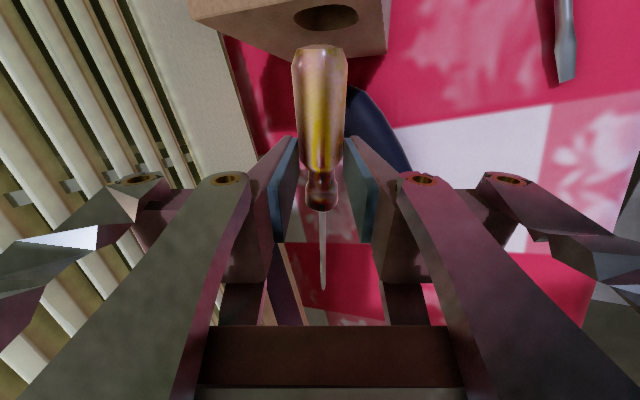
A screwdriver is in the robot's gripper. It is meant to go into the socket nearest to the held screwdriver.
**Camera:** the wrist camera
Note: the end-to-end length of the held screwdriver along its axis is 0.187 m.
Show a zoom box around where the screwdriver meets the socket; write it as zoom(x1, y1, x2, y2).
zoom(140, 0, 480, 340)
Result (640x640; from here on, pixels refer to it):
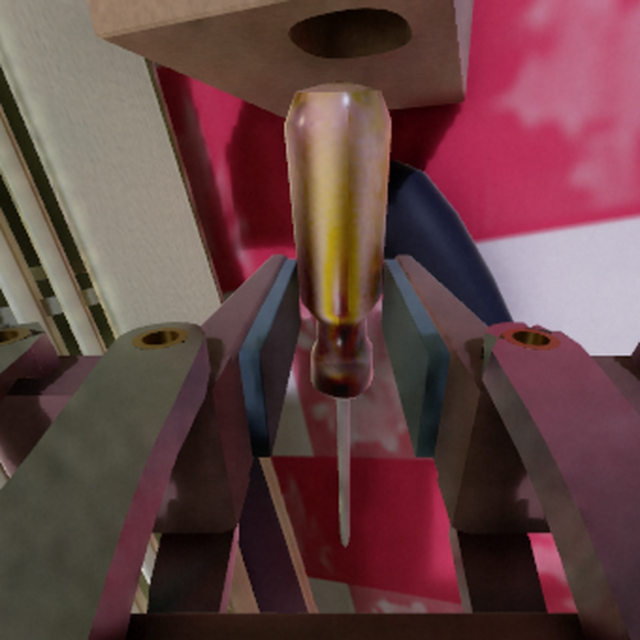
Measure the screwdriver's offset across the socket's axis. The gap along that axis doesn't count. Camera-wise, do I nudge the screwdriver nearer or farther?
nearer
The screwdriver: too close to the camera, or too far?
Too far
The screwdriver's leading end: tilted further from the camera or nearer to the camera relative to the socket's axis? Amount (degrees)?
13° nearer
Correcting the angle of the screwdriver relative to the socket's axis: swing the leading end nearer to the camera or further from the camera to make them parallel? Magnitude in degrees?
13° further
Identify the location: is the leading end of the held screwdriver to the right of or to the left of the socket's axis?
left
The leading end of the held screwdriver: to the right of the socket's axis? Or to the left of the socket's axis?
left
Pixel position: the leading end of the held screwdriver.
[338, 80]
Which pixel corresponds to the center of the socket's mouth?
[351, 37]
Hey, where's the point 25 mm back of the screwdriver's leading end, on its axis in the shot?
[340, 206]
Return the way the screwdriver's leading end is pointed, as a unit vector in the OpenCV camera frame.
[-0.02, -0.79, -0.61]
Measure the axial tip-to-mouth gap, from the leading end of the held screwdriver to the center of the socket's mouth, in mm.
6.5
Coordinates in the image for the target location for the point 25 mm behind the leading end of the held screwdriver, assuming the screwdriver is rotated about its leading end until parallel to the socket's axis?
[341, 209]
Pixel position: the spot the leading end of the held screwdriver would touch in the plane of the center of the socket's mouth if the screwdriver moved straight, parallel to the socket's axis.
[337, 40]
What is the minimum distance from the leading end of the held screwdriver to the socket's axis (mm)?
3.3
